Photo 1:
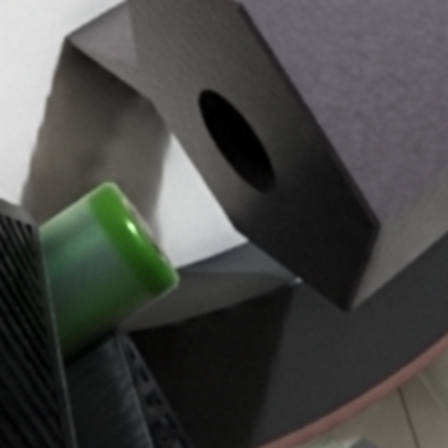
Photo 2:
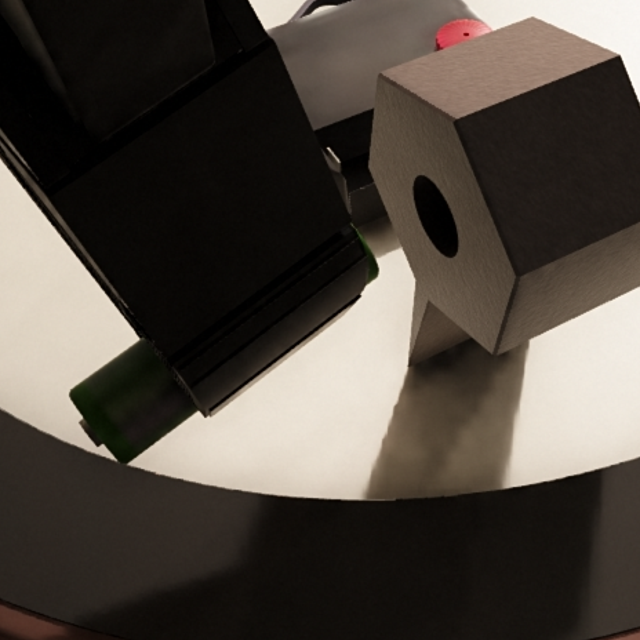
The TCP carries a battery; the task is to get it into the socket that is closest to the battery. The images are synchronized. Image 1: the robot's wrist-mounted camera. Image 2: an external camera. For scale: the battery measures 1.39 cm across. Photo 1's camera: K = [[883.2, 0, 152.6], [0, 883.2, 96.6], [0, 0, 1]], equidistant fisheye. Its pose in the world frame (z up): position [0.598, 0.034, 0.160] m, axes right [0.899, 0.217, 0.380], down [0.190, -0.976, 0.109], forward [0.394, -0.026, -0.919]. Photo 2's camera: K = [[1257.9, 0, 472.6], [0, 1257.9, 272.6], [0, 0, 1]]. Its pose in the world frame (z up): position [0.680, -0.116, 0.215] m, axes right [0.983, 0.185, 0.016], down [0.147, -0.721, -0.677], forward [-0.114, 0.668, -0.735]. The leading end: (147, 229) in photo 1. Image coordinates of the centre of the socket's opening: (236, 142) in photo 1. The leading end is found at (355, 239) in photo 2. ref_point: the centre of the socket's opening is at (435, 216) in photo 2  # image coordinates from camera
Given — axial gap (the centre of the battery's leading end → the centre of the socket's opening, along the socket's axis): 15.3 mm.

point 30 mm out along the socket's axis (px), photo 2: (271, 286)
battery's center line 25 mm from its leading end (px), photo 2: (226, 333)
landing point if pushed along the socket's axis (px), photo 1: (255, 155)
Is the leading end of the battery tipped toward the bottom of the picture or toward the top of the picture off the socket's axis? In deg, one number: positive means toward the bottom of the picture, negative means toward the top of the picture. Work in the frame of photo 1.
0
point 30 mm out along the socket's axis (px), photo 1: (24, 285)
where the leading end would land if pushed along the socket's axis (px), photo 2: (438, 204)
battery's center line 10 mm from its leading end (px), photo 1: (74, 279)
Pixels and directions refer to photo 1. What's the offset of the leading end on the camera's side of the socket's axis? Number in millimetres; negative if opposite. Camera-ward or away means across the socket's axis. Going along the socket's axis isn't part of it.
3
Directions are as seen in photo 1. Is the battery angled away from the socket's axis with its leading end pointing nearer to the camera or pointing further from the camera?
nearer
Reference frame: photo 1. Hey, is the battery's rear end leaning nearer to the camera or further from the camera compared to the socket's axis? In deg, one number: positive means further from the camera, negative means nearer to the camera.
14
